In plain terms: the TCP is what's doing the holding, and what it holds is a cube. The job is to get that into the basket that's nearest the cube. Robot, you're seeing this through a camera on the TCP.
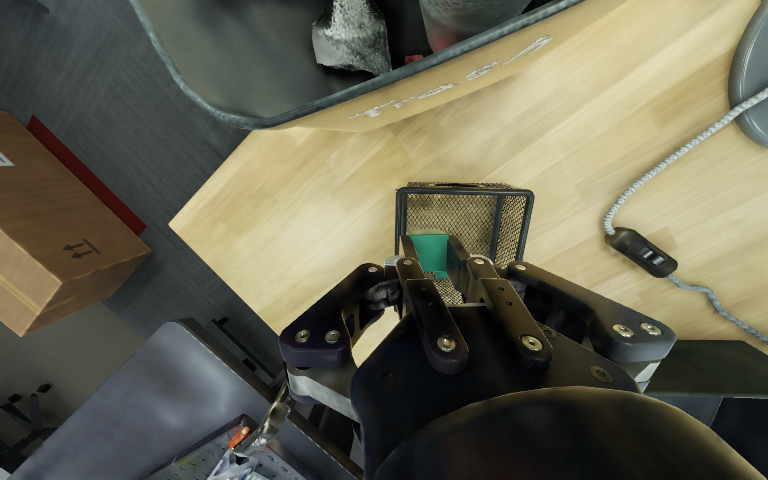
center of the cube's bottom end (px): [422, 246]
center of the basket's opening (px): [456, 259]
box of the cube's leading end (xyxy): [405, 229, 439, 262]
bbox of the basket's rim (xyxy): [398, 193, 528, 318]
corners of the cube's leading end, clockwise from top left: [405, 229], [439, 229], [438, 262], [405, 262]
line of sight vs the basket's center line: 24.7 degrees
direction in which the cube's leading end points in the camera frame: [-0.03, -0.18, 0.98]
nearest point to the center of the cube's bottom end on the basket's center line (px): [458, 264]
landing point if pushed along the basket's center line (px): [422, 241]
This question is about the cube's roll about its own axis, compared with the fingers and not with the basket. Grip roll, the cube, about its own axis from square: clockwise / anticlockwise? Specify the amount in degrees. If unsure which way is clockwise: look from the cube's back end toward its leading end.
anticlockwise, 0.1 degrees
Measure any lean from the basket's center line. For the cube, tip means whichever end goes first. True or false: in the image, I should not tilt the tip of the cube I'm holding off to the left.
True
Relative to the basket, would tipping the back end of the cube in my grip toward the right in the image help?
No
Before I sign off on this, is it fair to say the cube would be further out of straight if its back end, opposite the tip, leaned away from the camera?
No
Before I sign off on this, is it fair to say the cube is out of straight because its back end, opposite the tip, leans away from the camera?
No
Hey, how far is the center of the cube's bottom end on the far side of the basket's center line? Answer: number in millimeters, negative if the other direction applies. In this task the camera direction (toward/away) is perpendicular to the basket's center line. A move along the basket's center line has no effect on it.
-21.0
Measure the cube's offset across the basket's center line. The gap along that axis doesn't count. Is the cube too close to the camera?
Yes.
